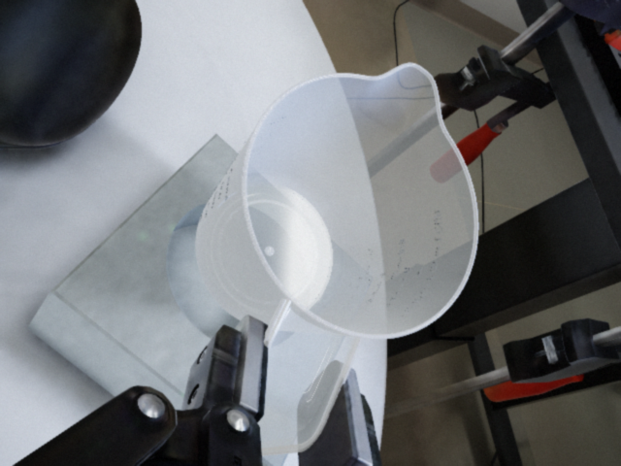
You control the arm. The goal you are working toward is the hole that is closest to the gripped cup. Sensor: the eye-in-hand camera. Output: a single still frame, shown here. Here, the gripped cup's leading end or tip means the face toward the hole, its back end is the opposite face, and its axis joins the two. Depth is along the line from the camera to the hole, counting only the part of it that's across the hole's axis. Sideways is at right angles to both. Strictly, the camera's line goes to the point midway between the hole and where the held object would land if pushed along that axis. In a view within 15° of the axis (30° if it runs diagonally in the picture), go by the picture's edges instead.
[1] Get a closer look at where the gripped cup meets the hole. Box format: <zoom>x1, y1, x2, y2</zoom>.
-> <zoom>50, 70, 400, 420</zoom>
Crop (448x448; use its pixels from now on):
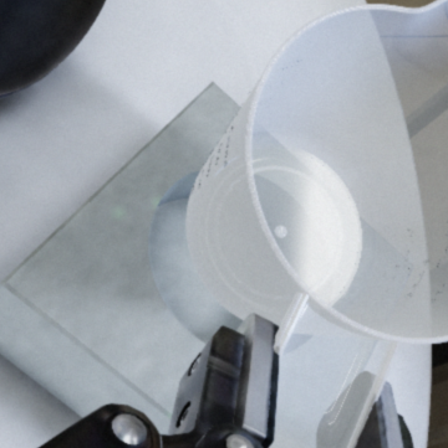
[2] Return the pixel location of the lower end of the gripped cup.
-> (279, 232)
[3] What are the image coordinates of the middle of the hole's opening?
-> (247, 257)
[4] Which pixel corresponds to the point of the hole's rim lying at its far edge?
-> (307, 210)
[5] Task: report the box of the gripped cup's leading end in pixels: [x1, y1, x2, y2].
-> [190, 144, 360, 323]
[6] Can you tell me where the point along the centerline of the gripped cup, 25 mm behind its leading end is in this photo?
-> (309, 217)
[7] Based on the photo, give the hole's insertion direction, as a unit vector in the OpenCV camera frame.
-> [-0.56, 0.42, 0.72]
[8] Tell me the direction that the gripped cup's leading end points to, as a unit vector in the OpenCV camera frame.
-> [-0.43, 0.21, 0.88]
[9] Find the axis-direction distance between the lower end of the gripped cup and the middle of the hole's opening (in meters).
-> 0.0228 m
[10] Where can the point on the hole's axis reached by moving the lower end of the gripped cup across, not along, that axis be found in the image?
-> (279, 233)
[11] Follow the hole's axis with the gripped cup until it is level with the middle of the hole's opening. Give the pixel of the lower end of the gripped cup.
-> (248, 257)
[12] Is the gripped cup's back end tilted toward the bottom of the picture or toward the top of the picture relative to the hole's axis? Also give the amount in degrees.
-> down, 5 degrees
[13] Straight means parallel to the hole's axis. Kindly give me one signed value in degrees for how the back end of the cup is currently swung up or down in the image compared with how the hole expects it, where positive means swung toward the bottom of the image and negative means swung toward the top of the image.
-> +5°
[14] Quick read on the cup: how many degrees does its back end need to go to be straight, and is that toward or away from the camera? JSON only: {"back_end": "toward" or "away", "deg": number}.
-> {"back_end": "away", "deg": 16}
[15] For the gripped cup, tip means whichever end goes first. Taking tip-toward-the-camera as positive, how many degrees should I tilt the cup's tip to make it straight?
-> 16 degrees
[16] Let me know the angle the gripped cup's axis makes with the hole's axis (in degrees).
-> 17 degrees
